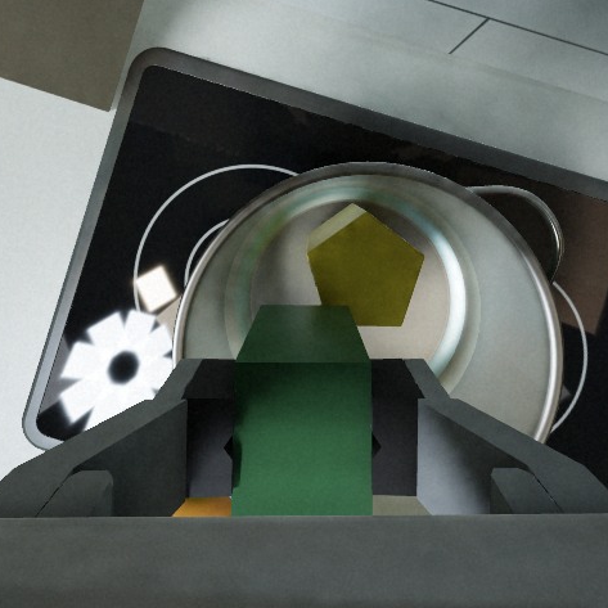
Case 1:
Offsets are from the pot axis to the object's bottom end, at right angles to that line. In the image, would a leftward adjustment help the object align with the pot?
No
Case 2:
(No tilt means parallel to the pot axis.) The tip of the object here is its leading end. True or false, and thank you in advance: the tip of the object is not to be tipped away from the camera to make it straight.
True
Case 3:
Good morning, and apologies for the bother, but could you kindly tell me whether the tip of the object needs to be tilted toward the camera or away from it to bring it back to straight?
Toward
